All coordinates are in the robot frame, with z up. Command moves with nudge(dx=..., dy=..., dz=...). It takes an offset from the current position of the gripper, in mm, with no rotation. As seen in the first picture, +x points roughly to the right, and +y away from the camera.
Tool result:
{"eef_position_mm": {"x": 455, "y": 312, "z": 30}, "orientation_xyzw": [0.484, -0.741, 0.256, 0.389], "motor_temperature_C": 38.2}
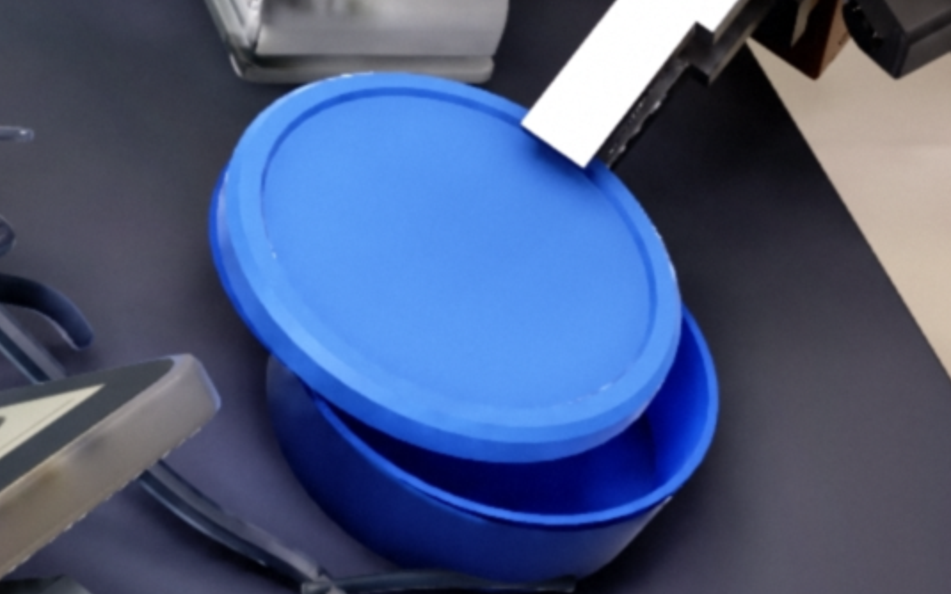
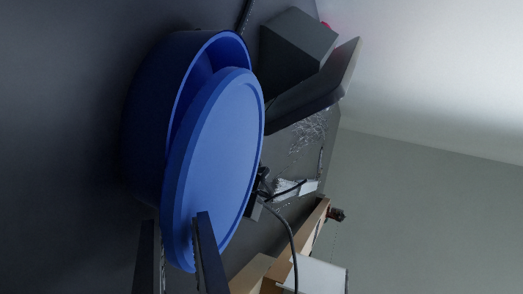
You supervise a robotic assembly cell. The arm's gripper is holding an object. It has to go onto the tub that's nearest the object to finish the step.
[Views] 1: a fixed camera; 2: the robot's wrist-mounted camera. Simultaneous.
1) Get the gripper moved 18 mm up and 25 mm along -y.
nudge(dx=0, dy=-25, dz=18)
